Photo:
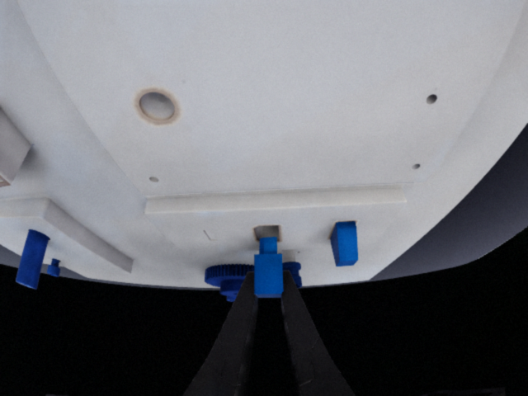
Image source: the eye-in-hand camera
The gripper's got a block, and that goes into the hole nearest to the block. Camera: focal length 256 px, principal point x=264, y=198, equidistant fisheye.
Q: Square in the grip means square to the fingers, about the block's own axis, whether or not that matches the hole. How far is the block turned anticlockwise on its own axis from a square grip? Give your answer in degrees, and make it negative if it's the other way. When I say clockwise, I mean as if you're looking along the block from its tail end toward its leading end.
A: -3
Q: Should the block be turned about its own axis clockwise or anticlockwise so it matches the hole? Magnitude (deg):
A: anticlockwise, 4°
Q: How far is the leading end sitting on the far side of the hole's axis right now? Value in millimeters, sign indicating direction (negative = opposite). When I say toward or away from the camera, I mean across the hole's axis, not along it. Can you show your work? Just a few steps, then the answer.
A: Leading end at x=268, y=242, hole at x=267, y=234
Gap along the axis ≈ 4.0 mm
Pushed straight in, it lands at x=267, y=234
Its miss has a component of 0.3 px further from the camera
Scale that way ≈ 0.79 px/mm
Offset = 0.3 / 0.79 = 0.4 mm
Answer: 0.4
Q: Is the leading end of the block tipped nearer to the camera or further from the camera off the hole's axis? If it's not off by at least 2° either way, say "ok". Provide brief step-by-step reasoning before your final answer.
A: If it were straight, the block would be seen about 69° from end-on
It's seen about 73° from end-on
Its tail end leans 73 - 69 = 4° further from the camera, so its leading end points nearer to the camera
Answer: nearer
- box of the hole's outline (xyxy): [254, 225, 279, 241]
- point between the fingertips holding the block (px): x=271, y=273
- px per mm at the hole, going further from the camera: 0.8
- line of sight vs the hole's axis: 67°
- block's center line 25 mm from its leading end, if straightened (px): x=269, y=293
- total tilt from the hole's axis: 4°
